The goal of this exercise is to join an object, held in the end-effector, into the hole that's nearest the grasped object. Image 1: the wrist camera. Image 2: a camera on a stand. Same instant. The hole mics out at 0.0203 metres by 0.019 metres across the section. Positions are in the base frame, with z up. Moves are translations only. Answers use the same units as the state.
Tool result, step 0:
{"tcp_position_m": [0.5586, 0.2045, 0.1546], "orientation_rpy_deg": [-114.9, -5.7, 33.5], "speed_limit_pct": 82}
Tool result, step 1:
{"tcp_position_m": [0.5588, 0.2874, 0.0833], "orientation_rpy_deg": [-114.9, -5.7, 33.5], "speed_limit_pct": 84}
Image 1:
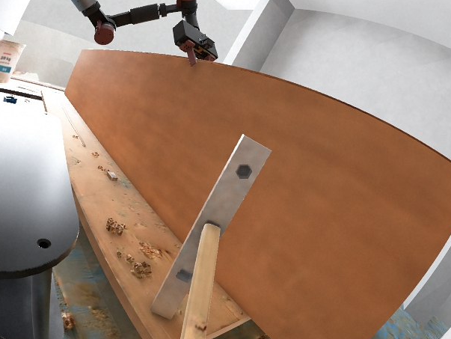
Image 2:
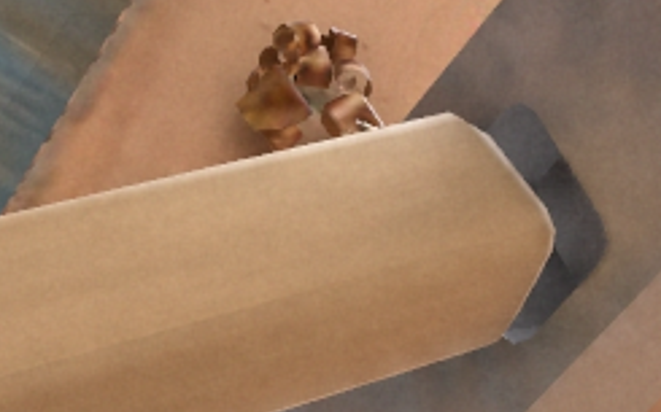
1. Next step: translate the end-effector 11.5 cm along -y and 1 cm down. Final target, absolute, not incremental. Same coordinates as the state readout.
[0.5588, 0.1724, 0.0733]

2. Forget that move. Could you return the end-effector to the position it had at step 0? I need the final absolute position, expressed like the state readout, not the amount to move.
[0.5586, 0.2045, 0.1546]
